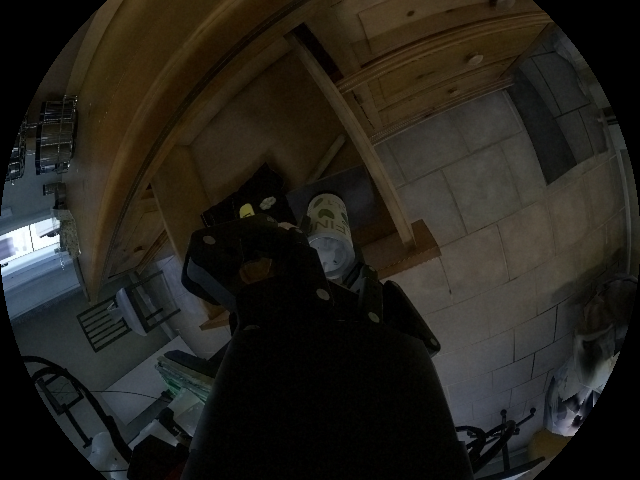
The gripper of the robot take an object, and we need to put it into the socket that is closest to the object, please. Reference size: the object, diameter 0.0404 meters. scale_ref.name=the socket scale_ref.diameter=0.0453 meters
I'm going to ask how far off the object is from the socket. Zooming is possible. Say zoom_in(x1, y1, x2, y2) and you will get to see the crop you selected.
zoom_in(250, 170, 380, 300)
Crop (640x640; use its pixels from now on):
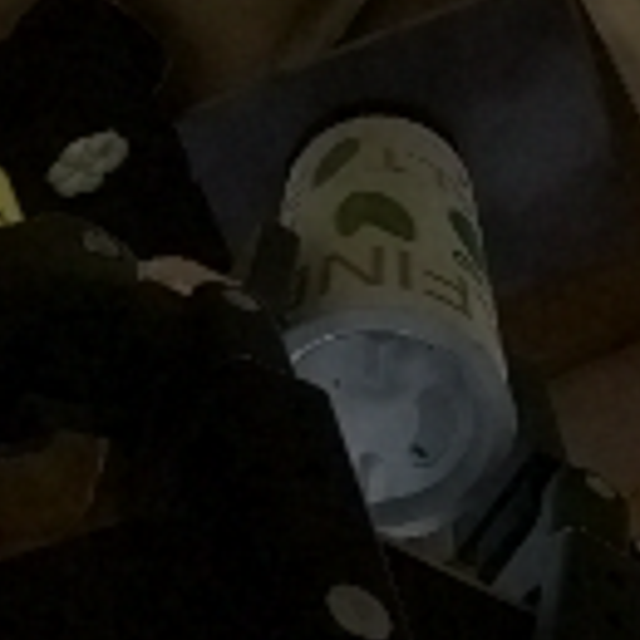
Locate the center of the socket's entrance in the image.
(376, 194)
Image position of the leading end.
(378, 201)
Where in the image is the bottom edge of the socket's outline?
(376, 285)
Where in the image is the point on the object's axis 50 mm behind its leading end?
(377, 304)
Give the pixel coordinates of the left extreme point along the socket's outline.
(280, 194)
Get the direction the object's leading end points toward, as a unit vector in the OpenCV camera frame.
[0.03, -0.48, 0.88]
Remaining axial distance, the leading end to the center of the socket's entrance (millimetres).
Can't tell exactly from nearly end-on: probably 11 to 38 mm. A side view would settle it.
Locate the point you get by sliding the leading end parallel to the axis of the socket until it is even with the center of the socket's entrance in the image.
(375, 182)
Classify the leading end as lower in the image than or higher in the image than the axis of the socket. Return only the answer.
Higher
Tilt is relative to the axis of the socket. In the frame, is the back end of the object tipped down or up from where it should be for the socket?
down
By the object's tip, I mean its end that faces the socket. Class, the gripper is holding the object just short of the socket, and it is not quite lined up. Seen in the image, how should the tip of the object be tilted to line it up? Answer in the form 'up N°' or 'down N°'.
down 8°
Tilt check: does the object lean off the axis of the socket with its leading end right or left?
Right
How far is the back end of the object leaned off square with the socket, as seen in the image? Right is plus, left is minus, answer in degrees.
-3°
